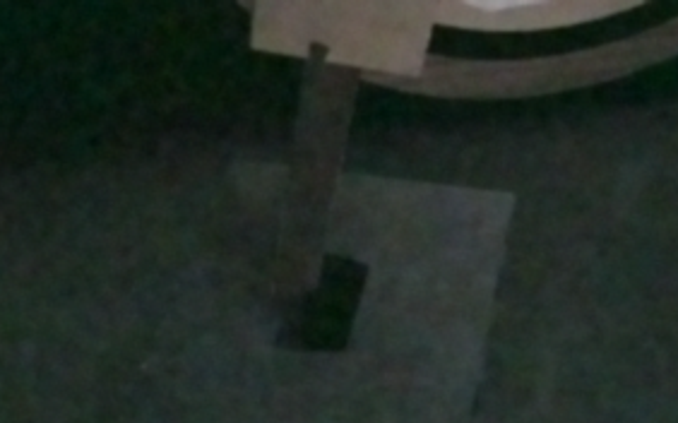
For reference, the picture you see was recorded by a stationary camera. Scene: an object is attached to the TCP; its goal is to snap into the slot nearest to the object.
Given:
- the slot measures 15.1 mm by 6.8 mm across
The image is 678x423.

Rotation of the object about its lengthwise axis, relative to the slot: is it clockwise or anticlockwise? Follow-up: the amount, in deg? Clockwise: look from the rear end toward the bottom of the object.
Anticlockwise, 5°
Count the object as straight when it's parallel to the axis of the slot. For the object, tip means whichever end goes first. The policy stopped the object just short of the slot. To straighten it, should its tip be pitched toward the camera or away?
Its tip should be pitched toward the camera.
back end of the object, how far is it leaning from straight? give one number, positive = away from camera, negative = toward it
-16°
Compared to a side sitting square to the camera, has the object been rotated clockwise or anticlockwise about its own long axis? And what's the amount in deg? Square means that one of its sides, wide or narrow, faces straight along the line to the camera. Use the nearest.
0°
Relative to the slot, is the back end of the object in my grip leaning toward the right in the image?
Yes
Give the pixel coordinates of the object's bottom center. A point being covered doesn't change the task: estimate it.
[298, 264]
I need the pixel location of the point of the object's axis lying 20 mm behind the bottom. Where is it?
[324, 116]
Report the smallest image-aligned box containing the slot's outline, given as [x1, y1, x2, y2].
[275, 251, 368, 351]
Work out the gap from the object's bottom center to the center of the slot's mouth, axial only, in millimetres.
4.1 mm
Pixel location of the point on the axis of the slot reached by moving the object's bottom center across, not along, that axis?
[325, 267]
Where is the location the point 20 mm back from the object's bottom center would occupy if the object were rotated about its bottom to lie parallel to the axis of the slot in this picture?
[303, 68]
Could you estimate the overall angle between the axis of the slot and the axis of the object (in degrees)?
17°
